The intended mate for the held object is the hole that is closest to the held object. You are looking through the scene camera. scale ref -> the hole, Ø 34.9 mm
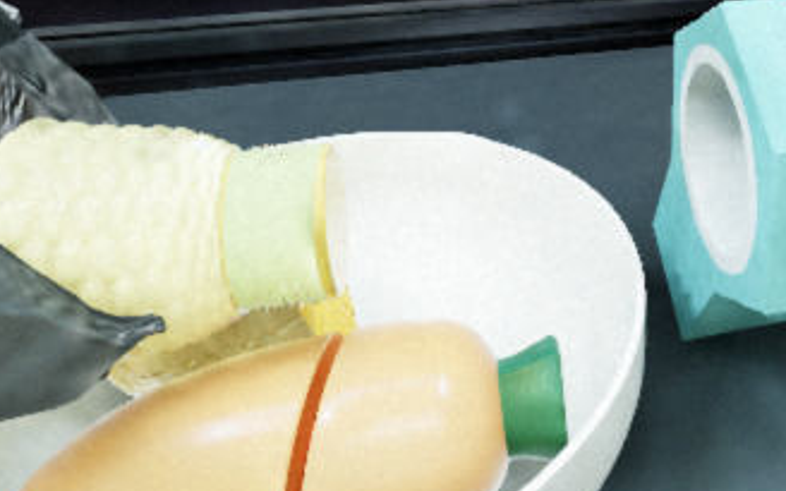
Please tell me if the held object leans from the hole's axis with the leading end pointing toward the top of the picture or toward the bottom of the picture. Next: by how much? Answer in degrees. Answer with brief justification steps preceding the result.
Leading end at (338, 219)
30 mm back along its center line: (126, 241)
If it were straight, that would be at (126, 248)
The difference has a component of 6.9 px toward the top of the picture
At about 6.62 px/mm, that's 6.9 / 6.62 = 1.0 mm
Its back end leans asin(1.0 / 30) = 2° that way, so its leading end points toward the bottom of the picture
So: down, 2°
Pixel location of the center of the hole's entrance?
(713, 158)
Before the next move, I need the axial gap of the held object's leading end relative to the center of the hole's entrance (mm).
63.8 mm
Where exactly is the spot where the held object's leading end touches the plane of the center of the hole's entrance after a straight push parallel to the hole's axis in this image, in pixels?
(711, 168)
